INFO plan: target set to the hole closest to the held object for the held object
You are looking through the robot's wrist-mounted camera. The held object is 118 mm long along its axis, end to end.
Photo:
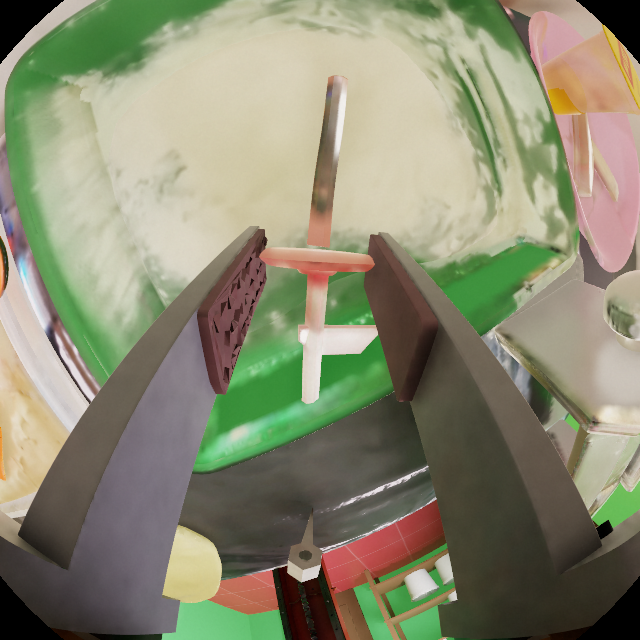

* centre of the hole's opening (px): (305, 555)
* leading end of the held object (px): (310, 400)
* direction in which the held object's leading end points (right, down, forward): [-0.08, 0.96, 0.28]
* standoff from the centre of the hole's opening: 118 mm
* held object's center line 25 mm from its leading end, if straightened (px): (315, 339)
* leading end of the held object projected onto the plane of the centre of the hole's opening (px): (296, 548)
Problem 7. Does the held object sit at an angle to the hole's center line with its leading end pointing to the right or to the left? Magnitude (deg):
right, 1°
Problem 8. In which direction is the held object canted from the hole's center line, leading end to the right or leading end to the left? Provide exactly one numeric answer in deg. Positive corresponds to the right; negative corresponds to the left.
+1
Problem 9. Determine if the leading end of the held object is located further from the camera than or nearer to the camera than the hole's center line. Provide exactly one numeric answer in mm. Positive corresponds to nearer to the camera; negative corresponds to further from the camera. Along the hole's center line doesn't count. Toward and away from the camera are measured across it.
-5
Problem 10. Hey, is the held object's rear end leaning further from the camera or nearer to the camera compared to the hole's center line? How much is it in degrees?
nearer, 1°
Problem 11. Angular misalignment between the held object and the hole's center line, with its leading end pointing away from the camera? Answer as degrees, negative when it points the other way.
+1
